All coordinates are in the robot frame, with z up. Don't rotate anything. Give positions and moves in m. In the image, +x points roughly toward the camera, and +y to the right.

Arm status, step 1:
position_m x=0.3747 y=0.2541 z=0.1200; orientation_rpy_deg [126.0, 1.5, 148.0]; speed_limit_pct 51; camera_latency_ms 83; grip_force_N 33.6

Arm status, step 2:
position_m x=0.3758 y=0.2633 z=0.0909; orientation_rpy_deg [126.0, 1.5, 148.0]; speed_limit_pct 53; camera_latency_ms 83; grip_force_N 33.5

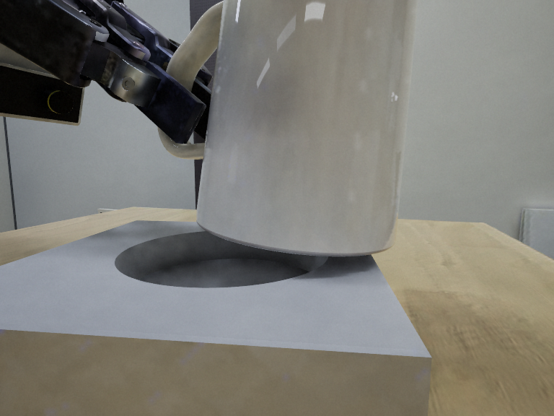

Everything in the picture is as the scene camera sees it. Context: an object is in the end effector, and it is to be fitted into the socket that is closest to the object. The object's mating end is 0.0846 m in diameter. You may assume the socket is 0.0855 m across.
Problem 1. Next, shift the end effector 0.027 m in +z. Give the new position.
x=0.3758 y=0.2633 z=0.1179
